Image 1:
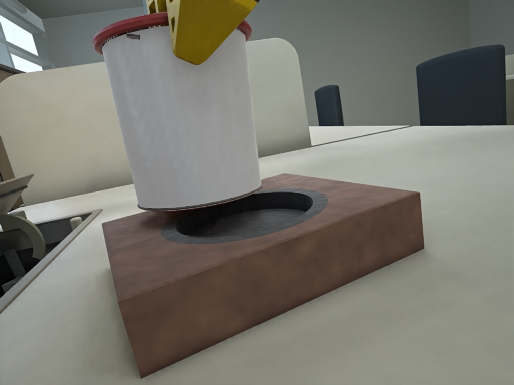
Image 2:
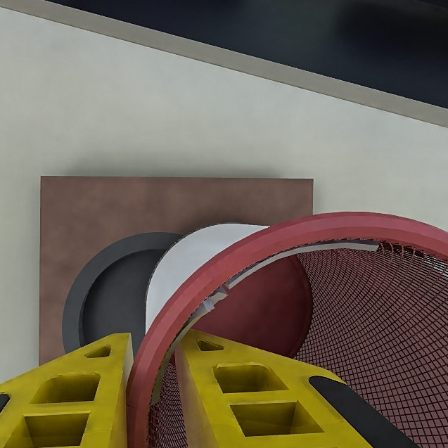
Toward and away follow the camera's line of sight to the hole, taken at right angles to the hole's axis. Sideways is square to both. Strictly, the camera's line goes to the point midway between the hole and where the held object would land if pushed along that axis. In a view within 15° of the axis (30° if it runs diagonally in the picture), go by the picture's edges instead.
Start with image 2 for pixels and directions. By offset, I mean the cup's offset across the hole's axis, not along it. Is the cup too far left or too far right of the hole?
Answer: right
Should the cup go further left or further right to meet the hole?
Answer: left
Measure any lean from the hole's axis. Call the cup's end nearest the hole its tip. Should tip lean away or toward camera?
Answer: away
